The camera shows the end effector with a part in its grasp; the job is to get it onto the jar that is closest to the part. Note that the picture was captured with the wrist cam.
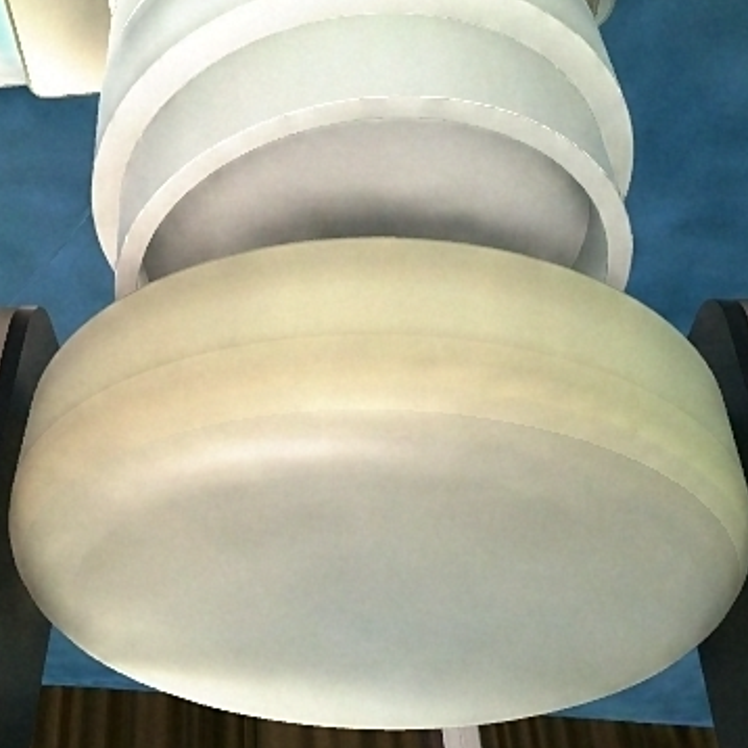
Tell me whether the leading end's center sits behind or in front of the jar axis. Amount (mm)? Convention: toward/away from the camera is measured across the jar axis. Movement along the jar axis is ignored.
behind, 4.7 mm
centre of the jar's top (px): (368, 300)
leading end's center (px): (362, 464)
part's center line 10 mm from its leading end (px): (364, 575)
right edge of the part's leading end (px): (719, 453)
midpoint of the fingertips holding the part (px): (360, 393)
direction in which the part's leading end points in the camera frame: [0.08, -0.80, 0.60]
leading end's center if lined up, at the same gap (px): (384, 430)
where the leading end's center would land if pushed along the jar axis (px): (349, 336)
